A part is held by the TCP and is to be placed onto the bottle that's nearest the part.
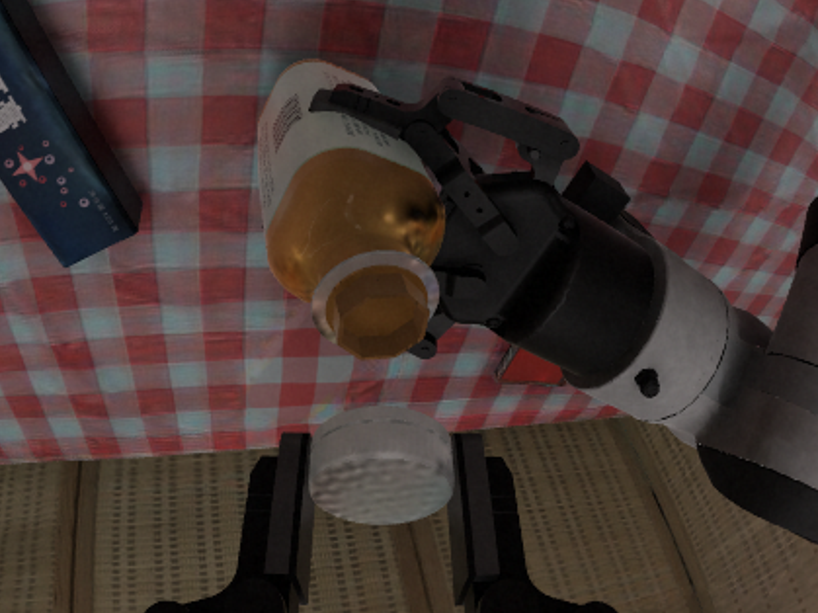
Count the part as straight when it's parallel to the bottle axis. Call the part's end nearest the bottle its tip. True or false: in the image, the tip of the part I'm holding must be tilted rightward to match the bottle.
False

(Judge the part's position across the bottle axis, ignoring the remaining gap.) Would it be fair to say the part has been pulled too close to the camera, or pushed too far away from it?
pulled

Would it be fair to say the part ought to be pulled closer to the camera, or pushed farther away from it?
pushed

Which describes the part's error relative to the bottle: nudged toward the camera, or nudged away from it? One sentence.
It's nudged toward the camera.

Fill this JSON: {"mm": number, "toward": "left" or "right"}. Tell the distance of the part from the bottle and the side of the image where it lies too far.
{"mm": 9.0, "toward": "left"}

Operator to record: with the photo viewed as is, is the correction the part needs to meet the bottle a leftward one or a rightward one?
Rightward

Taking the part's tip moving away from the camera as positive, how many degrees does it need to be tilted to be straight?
-3°

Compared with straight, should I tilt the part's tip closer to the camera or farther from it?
Closer to the camera.
